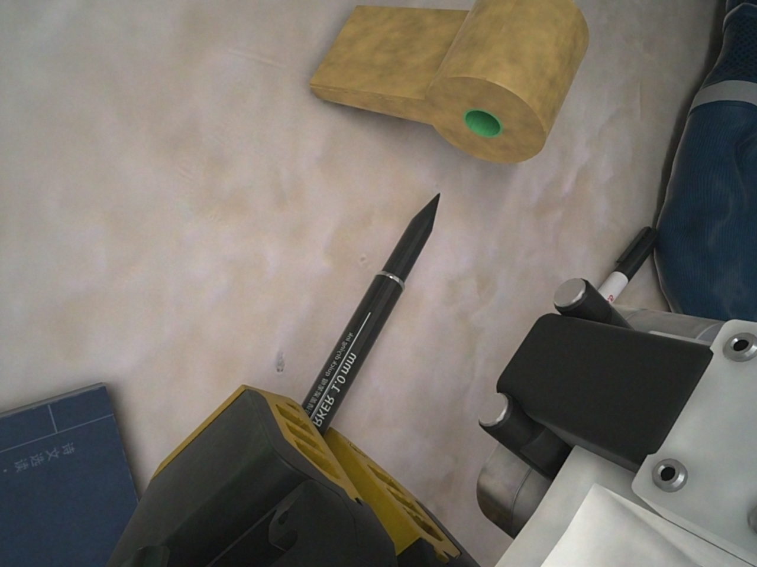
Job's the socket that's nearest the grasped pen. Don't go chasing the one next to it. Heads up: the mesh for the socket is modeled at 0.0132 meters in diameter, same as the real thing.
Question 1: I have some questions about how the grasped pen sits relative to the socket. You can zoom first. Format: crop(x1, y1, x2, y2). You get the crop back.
crop(350, 50, 550, 250)
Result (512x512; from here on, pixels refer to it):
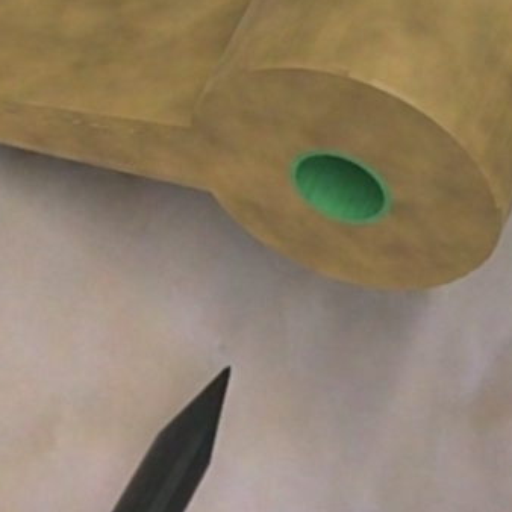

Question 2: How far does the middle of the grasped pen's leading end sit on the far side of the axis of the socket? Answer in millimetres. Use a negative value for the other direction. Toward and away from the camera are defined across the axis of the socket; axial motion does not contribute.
7.7

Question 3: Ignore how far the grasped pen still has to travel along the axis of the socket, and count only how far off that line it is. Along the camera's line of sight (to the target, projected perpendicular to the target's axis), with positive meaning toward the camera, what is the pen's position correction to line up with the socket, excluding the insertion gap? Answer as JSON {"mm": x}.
{"mm": 7.7}

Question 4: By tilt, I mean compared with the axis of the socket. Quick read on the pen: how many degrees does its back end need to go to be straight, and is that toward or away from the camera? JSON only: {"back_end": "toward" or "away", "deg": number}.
{"back_end": "away", "deg": 9}

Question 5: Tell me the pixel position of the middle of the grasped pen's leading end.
[230, 365]

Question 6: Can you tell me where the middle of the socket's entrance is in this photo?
[339, 187]

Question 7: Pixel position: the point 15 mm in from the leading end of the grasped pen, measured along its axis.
[185, 445]

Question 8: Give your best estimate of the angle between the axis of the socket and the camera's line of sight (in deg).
56°

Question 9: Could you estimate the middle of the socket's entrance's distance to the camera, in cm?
21.9 cm

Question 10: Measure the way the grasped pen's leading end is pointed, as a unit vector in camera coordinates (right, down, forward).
[0.45, -0.79, 0.42]

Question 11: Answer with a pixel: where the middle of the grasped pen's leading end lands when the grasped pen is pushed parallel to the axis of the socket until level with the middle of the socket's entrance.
[308, 207]

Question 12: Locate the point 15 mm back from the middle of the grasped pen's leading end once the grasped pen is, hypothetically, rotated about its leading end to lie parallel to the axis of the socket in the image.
[185, 455]
